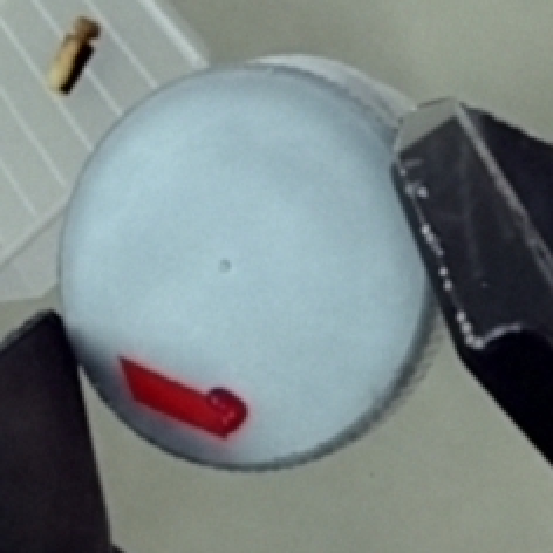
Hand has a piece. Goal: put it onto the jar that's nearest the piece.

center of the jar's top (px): [275, 200]
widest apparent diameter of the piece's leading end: 391 px
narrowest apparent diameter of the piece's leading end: 366 px
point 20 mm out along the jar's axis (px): [228, 181]
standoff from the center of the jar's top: 17 mm
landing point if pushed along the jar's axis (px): [295, 273]
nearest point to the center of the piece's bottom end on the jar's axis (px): [236, 184]
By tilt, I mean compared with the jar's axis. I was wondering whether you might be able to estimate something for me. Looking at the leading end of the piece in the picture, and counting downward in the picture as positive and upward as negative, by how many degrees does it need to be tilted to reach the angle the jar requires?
+3°
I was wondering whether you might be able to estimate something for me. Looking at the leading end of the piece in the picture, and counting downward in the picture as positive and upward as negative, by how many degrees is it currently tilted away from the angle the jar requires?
-3°
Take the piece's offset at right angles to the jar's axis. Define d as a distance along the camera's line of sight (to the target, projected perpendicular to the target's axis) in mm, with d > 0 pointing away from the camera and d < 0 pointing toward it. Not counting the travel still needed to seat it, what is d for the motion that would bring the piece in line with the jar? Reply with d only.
6
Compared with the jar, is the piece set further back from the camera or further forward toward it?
Further forward
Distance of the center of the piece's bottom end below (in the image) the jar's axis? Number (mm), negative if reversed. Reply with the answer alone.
10
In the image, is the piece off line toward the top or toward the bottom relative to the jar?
Toward the bottom
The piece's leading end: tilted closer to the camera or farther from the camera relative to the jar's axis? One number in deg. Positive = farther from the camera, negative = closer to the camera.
-5
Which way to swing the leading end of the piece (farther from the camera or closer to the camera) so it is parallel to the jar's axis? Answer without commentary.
farther
